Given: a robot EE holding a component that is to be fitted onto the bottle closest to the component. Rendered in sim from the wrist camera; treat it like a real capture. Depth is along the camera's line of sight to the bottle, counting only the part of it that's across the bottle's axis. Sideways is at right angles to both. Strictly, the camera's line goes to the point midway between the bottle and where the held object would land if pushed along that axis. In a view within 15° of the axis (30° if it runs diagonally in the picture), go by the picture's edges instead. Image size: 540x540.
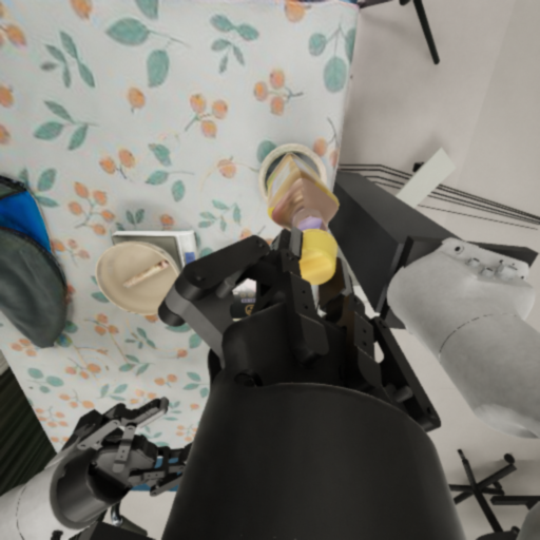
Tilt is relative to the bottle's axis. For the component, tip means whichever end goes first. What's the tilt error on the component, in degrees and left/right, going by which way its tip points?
15° right

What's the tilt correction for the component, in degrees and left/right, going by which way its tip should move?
15° left

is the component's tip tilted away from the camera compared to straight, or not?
no

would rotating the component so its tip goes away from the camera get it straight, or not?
yes

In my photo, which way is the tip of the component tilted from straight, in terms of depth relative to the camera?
Toward the camera

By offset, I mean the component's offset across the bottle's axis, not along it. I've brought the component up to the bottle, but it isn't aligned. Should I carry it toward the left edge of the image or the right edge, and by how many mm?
The right edge, 2.7 mm

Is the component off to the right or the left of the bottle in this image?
The left

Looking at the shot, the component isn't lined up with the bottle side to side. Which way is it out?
Left
